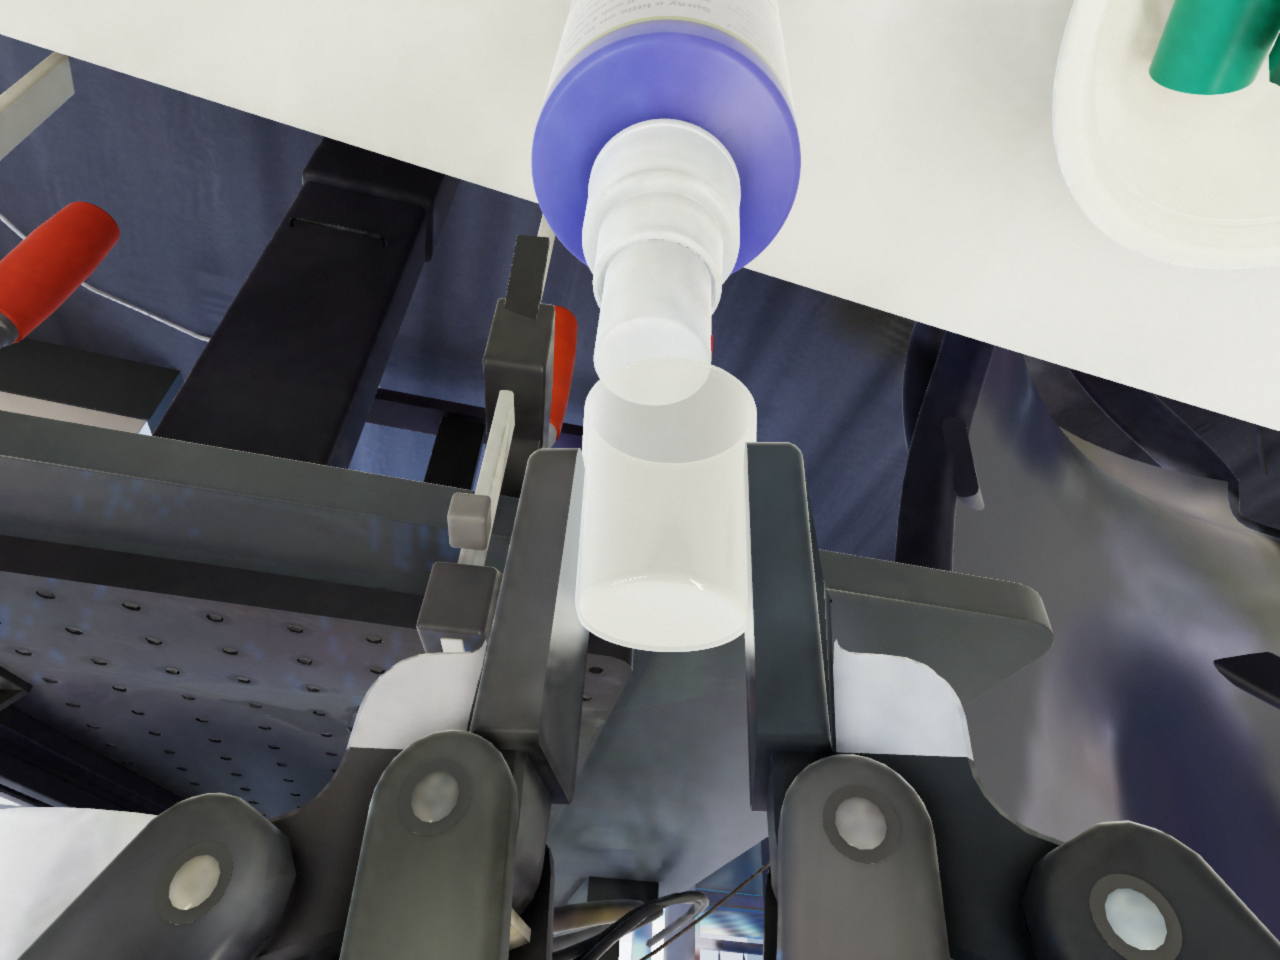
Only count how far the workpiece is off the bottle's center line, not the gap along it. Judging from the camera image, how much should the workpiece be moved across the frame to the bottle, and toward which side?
2.9 mm toward the left
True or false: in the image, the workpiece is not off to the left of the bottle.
True
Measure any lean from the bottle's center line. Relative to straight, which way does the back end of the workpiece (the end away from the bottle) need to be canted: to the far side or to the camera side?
Camera side
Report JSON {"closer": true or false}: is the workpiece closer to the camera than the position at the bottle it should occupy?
{"closer": false}
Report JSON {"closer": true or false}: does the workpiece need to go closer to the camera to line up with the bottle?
{"closer": true}
